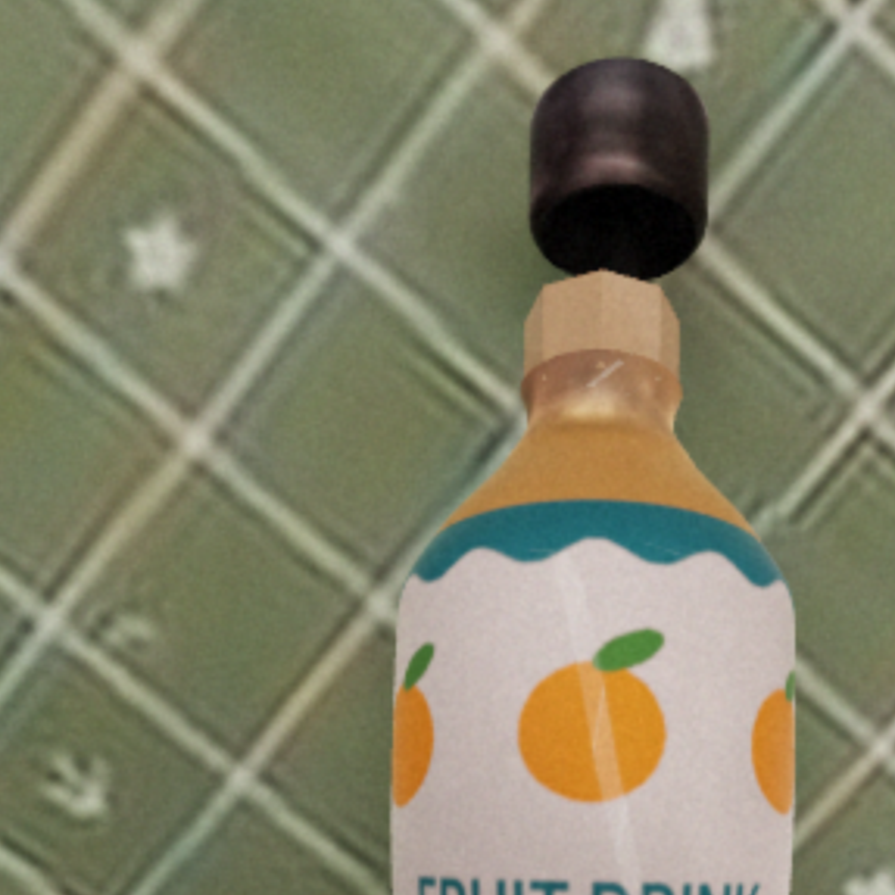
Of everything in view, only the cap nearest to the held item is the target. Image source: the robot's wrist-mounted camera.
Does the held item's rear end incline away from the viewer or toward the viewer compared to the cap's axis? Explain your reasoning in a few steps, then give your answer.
If it were straight, the held item would be seen about 64° from end-on
It's seen about 59° from end-on
Its rear end leans 64 - 59 = 5° toward the viewer, so its leading end points away from the viewer
Answer: Toward
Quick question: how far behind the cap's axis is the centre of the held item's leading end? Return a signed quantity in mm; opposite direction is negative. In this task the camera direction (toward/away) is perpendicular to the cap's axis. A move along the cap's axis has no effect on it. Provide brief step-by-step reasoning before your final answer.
Leading end at (602, 321), cap at (618, 238)
Gap along the axis ≈ 17.2 mm
Pushed straight in, it lands at (604, 204)
Its miss has a component of 33.8 px toward the viewer
Scale that way ≈ 3.91 px/mm
Offset = 33.8 / 3.91 = 8.6 mm
Answer: -8.6
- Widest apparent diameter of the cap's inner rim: 157 px
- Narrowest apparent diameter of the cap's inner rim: 96 px
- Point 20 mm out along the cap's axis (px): (615, 366)
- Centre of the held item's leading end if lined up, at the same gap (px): (615, 348)
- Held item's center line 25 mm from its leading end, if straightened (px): (598, 486)
